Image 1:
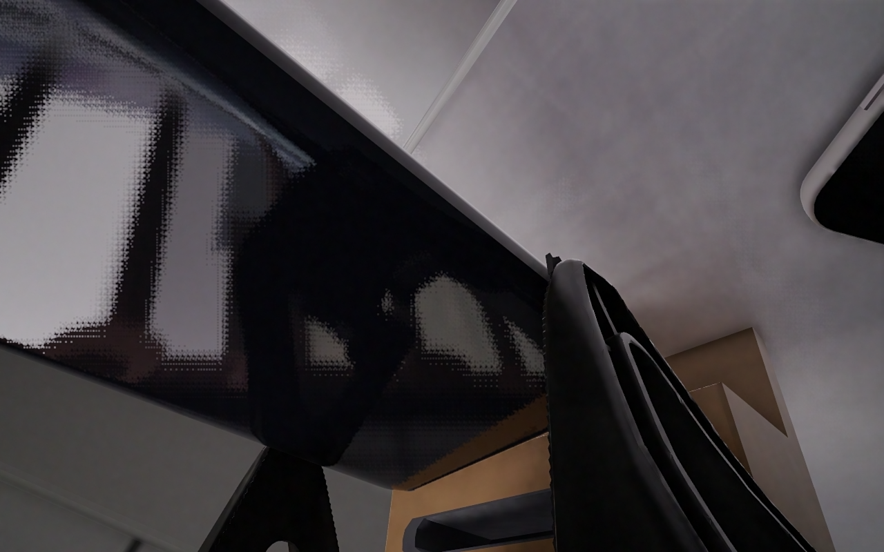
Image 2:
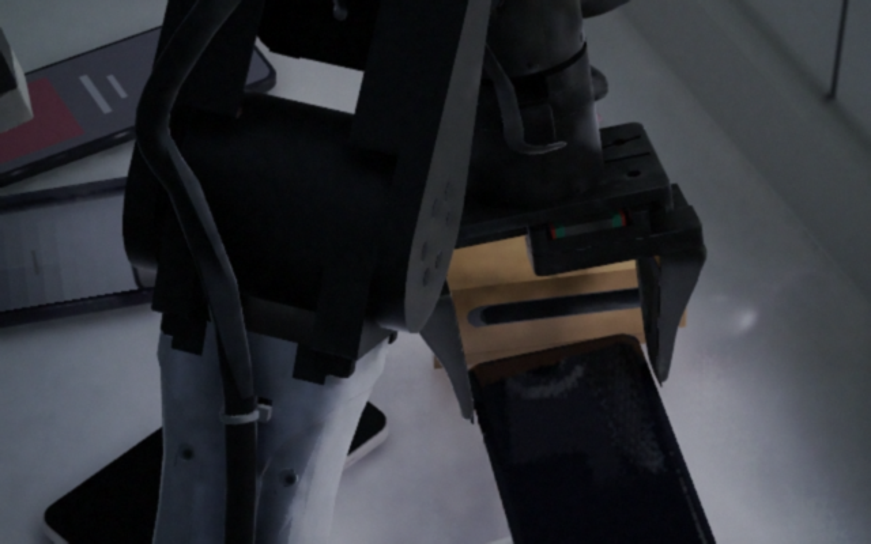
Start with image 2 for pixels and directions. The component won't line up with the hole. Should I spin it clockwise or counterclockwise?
Spin it 6° clockwise.
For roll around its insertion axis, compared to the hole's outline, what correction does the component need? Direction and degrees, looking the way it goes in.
Clockwise 6°
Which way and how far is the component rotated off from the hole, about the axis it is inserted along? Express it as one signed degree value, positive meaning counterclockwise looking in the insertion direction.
+6°
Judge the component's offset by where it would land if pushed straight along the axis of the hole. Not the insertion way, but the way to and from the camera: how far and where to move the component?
7.7 mm closer to the camera
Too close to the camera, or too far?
Too far.
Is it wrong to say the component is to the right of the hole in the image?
Yes
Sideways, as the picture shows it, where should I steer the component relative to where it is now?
Further right
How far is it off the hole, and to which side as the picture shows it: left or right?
14.1 mm to the left
